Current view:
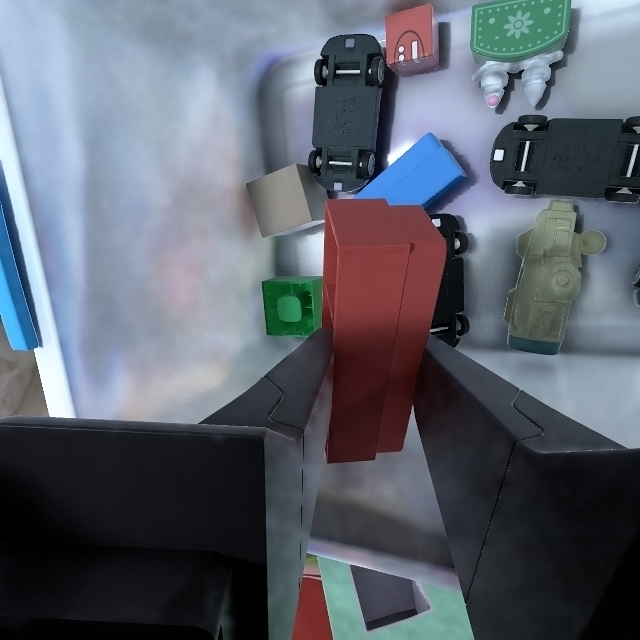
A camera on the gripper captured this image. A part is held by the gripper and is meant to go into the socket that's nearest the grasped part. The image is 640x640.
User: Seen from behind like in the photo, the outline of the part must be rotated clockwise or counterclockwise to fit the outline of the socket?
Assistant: counterclockwise
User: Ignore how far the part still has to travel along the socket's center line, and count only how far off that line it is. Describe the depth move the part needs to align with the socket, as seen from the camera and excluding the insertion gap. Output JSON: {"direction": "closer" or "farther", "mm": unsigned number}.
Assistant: {"direction": "closer", "mm": 7.4}
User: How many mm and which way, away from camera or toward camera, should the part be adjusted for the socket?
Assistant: 7.4 mm toward the camera.
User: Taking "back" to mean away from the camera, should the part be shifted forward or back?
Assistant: forward
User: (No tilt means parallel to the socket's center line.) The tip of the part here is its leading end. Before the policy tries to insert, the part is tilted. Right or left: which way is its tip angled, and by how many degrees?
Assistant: Left, 11.3 degrees
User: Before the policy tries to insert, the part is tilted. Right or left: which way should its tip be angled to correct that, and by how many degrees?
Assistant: Right, 11.3 degrees
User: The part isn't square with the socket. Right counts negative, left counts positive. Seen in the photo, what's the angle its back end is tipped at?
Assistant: -11.3°
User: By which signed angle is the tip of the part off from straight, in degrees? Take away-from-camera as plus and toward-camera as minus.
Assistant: +10.7°
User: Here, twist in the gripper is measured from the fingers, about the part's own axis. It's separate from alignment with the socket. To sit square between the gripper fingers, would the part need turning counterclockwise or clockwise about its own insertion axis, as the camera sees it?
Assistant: Clockwise
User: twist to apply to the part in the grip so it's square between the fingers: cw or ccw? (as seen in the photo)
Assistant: cw
